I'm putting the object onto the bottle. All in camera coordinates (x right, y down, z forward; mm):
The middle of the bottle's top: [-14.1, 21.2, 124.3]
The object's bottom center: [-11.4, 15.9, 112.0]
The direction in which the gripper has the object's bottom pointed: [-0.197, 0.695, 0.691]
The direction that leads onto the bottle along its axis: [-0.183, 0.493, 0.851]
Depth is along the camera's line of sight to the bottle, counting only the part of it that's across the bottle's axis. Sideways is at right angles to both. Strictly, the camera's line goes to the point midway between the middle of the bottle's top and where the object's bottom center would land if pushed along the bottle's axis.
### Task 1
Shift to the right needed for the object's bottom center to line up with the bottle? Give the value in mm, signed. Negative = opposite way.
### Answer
-1

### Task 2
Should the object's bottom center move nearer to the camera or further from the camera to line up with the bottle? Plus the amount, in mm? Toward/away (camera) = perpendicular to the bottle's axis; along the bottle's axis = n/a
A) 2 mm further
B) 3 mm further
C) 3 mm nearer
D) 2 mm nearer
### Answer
A

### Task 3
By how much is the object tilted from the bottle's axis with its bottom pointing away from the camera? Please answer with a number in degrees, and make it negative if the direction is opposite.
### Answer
-15
